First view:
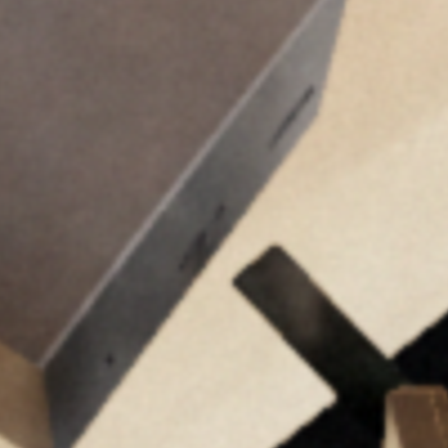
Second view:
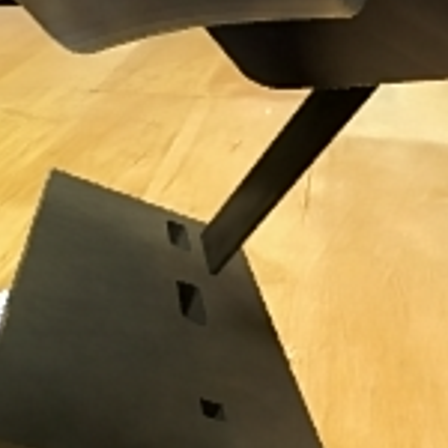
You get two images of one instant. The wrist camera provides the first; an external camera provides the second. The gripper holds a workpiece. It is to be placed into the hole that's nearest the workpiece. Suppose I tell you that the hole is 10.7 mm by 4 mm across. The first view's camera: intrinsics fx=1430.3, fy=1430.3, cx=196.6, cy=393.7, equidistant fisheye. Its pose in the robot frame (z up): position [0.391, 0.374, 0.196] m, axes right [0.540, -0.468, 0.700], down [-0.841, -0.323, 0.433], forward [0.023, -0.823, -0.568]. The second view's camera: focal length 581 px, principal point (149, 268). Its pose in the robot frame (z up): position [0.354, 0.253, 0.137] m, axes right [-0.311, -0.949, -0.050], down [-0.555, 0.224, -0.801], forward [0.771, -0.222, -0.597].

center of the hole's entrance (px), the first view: (203, 235)
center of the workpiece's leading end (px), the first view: (251, 260)
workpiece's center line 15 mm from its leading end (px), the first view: (334, 345)
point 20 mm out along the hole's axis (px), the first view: (335, 317)
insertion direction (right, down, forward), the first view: [-0.83, -0.53, 0.15]
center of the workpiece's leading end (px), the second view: (205, 256)
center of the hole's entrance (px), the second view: (191, 302)
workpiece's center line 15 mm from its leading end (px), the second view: (271, 173)
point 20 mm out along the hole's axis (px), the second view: (256, 176)
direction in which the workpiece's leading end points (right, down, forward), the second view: [-0.47, 0.65, 0.59]
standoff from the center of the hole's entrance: 7.3 mm
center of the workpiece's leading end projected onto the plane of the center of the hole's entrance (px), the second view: (183, 299)
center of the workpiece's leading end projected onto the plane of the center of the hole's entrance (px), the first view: (203, 230)

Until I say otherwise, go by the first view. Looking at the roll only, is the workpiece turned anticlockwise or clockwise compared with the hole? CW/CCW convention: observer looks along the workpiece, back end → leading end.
anticlockwise

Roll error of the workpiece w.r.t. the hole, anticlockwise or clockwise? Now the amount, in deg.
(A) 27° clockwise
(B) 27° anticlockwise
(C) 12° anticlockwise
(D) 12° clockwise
C

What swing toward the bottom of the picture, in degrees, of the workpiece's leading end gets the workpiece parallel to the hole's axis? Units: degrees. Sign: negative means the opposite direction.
+14

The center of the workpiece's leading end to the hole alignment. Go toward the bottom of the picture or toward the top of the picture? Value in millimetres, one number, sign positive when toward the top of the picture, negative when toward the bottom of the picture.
-0.5

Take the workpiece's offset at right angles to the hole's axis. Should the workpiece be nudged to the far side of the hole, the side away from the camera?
Yes

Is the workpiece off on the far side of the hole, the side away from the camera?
No
